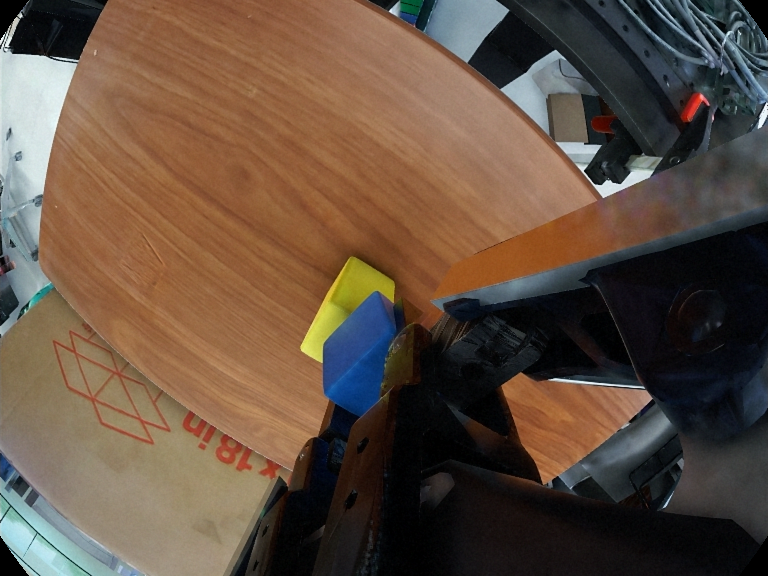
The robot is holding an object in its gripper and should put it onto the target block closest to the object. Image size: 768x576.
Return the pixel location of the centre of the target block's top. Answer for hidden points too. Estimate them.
(343, 345)
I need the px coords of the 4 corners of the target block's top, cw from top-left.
(328, 300), (392, 337), (356, 383), (298, 351)
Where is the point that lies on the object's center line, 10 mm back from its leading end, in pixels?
(380, 353)
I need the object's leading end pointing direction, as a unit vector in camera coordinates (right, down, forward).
[-0.17, -0.36, 0.92]
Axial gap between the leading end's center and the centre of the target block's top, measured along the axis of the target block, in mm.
4.4 mm
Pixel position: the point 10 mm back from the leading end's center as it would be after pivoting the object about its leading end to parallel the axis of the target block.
(374, 354)
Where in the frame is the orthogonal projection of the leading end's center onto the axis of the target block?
(341, 351)
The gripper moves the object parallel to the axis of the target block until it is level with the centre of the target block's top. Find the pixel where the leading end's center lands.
(377, 333)
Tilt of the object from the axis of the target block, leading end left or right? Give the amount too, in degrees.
12 deg left
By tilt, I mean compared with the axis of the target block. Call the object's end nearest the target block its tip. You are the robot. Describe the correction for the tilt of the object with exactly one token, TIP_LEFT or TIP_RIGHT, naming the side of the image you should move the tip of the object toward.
TIP_RIGHT
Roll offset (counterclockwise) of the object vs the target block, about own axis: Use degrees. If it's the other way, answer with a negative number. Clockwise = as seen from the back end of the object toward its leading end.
-13
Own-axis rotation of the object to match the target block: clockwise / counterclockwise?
Counterclockwise
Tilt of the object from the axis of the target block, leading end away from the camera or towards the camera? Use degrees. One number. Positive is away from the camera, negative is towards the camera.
5
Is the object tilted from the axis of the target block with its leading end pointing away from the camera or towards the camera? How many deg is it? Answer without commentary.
5 deg away
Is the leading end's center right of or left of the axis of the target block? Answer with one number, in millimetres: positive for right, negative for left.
12.3
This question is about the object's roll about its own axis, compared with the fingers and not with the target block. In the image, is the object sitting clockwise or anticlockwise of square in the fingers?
clockwise
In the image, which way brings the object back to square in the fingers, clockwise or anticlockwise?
anticlockwise
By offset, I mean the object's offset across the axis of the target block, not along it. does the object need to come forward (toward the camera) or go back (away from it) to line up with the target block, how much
back, 9.4 mm
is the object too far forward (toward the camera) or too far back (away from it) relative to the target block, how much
too far forward, 9.4 mm
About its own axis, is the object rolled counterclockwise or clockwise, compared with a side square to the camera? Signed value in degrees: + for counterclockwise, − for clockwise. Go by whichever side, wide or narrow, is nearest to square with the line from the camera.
32
